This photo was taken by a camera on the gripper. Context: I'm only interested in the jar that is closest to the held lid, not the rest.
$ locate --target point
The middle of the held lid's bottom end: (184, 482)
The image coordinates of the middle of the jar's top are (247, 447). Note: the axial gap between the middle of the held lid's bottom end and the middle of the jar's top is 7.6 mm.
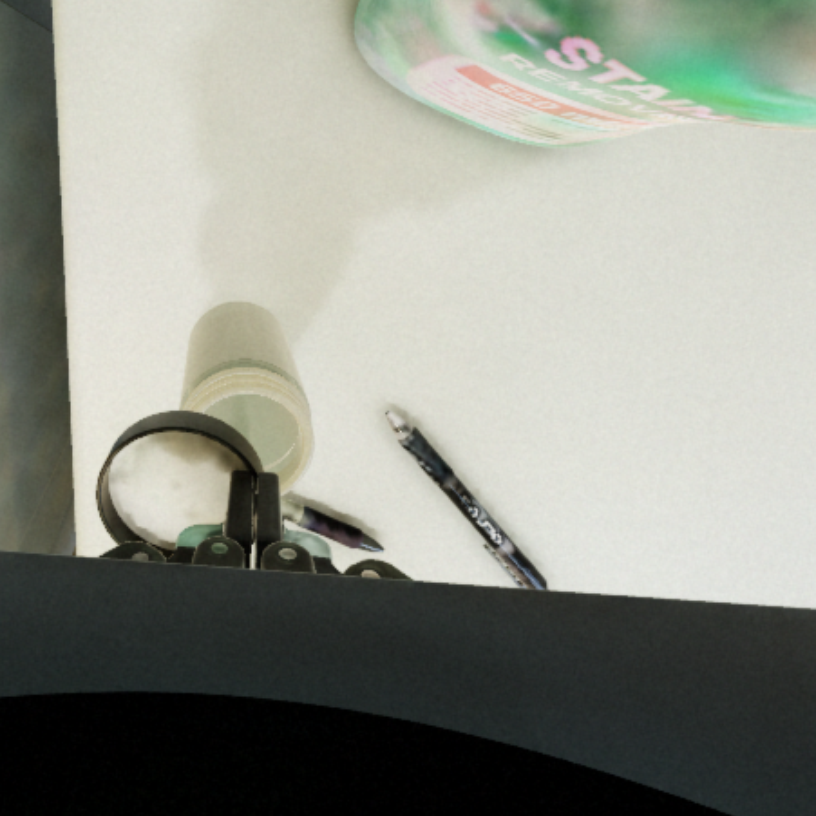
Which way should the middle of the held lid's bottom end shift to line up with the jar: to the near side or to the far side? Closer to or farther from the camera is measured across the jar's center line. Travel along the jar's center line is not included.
near side
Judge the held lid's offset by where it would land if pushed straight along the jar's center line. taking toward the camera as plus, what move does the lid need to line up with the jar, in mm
+8.2 mm
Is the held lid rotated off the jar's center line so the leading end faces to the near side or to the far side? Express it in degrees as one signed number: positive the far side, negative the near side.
0
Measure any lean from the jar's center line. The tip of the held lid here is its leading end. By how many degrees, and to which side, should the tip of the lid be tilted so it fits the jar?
5° to the left
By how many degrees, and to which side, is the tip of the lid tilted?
5° to the right
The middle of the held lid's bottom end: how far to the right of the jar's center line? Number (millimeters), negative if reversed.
-20.2
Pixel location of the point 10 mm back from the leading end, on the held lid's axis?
(180, 498)
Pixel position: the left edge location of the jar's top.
(179, 448)
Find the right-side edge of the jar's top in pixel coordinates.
(315, 447)
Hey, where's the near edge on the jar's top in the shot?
(247, 384)
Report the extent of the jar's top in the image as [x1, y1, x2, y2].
[180, 385, 314, 506]
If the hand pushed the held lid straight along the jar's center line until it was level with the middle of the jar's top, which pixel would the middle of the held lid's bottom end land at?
(185, 470)
